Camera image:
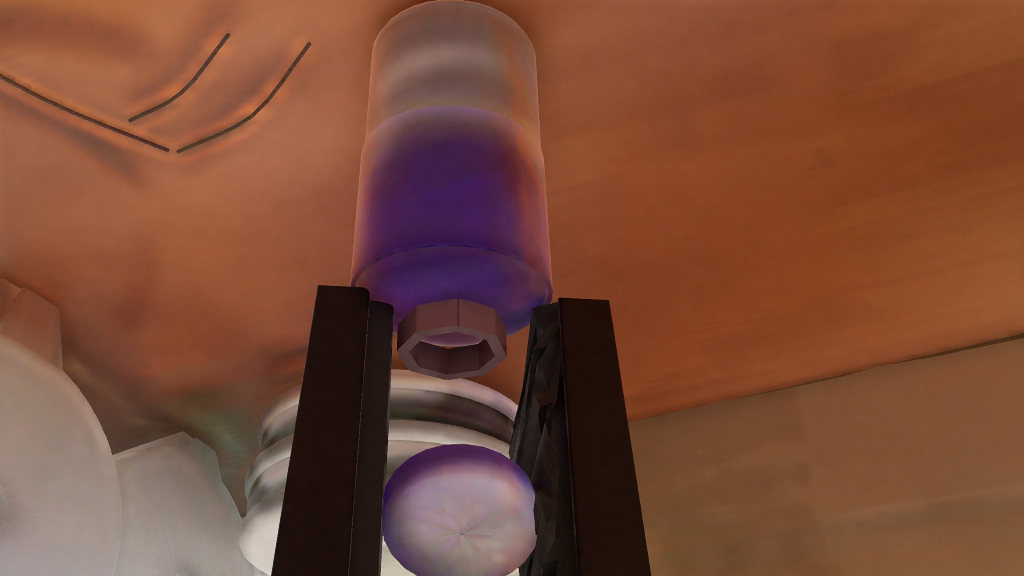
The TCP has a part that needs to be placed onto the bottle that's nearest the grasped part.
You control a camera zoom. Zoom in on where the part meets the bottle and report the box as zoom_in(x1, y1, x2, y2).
zoom_in(260, 216, 620, 576)
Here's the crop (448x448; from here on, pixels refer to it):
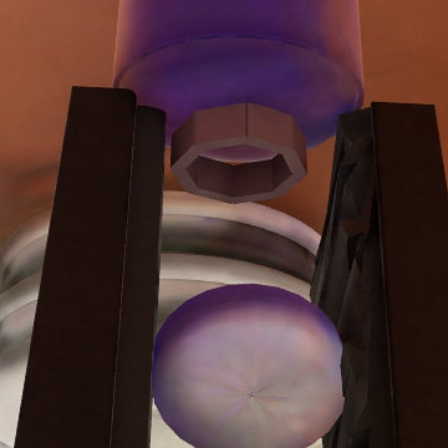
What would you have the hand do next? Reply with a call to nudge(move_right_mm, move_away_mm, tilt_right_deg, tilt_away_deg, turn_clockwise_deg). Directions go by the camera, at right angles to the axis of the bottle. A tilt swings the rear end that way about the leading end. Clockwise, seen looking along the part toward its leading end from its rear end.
nudge(-1.0, -3.4, -1, 32, 0)
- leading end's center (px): x=248, y=350
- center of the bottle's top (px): x=238, y=171
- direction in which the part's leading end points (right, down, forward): [-0.07, -0.41, 0.91]
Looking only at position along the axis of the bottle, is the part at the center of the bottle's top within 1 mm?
no
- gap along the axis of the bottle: 17.5 mm
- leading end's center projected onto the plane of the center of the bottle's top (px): x=248, y=188
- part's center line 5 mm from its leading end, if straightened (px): x=248, y=400
